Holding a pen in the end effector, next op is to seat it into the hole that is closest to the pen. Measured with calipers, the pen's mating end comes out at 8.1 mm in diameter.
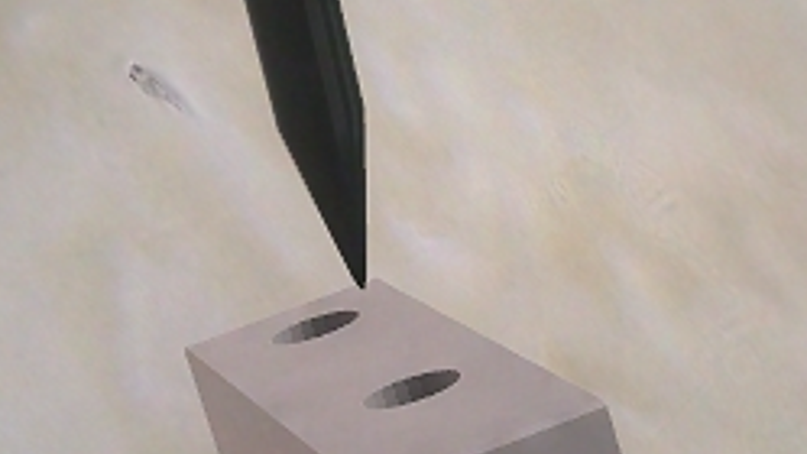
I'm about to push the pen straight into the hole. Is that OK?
Not yet. Swing the pen's rear end 4° left, pivoting on its leading end. Shift the pen 1.4 mm right and 9.3 mm to the near side. Then slide it straight in.
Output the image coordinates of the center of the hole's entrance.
(411, 389)
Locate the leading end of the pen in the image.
(363, 289)
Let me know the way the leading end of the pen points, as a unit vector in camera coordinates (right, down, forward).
[0.22, 0.94, 0.24]
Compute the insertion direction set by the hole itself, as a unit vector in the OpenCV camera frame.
[0.29, 0.93, 0.21]
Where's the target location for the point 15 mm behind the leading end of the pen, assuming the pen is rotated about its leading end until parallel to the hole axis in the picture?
(312, 131)
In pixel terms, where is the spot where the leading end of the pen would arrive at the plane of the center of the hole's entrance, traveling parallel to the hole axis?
(389, 370)
